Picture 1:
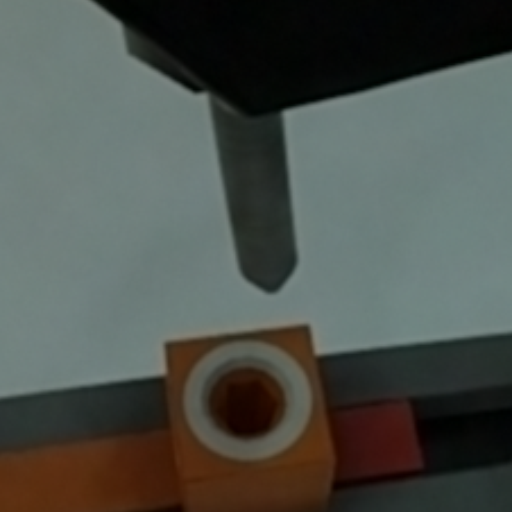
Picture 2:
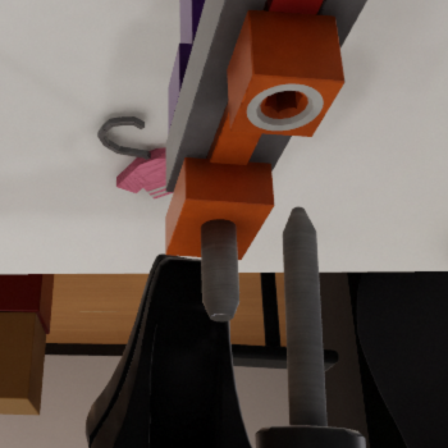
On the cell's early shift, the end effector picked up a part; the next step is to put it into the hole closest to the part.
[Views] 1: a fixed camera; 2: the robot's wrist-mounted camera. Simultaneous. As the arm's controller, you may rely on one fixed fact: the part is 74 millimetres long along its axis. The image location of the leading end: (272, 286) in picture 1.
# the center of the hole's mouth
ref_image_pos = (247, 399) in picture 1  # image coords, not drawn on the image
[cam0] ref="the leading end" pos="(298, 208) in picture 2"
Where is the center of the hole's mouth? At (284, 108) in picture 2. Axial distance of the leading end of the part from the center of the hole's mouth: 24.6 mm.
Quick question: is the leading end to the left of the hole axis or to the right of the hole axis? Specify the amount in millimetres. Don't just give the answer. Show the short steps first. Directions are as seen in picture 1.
Leading end at (272, 286), hole at (247, 399)
Gap along the axis ≈ 24.6 mm
Pushed straight in, it lands at (263, 397)
Its miss has a component of 15.8 px right
Scale that way ≈ 8.45 px/mm
Offset = 15.8 / 8.45 = 1.9 mm
=> Right, 1.9 mm

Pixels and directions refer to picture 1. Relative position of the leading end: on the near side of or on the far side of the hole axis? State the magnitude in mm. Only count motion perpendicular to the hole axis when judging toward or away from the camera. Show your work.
Picture 1: leading end at (272, 286), hole at (247, 399)
Picture 2: leading end at (298, 208), hole at (284, 108)
Let g be the gap along the axis, d the offset away from picture 1's camera, and s the offset to the right in picture 1
s ≈ 1.9 mm
In picture 1 it looks 11.1 mm out along the axis: 0.44 g + 0.9 d - 0.01 s = 11.1
In picture 2 it looks 18.4 mm out along the axis: 0.79 g - 0.33 d - 0.52 s = 18.4
Solving: g = 24.7 mm, d = 0.3 mm
=> Far side, 0.3 mm

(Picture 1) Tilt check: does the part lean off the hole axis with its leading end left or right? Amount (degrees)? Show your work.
Leading end at (272, 286)
20 mm back along its center line: (254, 169)
If it were straight, that would be at (284, 164)
The difference has a component of 29.6 px left
At about 11.44 px/mm, that's 29.6 / 11.44 = 2.6 mm
Its tail end leans asin(2.6 / 20) = 7° that way, so its leading end points right
=> Right, 7°
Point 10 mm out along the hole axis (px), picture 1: (249, 358)
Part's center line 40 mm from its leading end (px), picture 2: (308, 429)
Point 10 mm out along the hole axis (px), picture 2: (288, 149)
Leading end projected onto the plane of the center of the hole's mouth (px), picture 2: (287, 102)

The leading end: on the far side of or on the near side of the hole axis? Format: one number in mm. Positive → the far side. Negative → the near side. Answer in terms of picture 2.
-1.7

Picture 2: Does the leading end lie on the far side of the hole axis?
No
